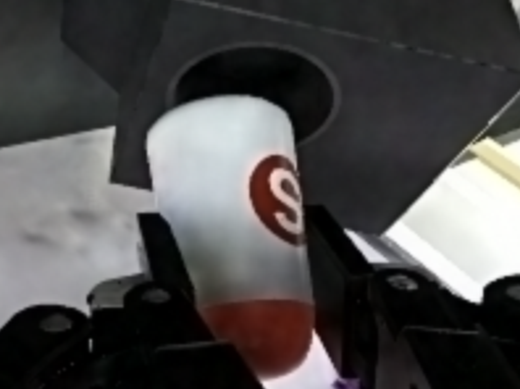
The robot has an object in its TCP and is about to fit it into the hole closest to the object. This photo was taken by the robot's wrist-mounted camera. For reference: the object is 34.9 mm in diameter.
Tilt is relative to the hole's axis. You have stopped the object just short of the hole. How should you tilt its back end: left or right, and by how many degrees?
Left, 8°
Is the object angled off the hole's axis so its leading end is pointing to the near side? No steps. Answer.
Yes
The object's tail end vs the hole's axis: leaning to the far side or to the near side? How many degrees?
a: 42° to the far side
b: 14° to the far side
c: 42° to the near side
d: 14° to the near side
b
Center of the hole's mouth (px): (251, 103)
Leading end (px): (216, 125)
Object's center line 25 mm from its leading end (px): (230, 222)
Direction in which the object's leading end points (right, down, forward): [-0.06, -0.89, 0.45]
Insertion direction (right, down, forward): [0.11, -0.77, 0.63]
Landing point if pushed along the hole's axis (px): (216, 103)
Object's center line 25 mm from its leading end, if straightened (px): (215, 210)
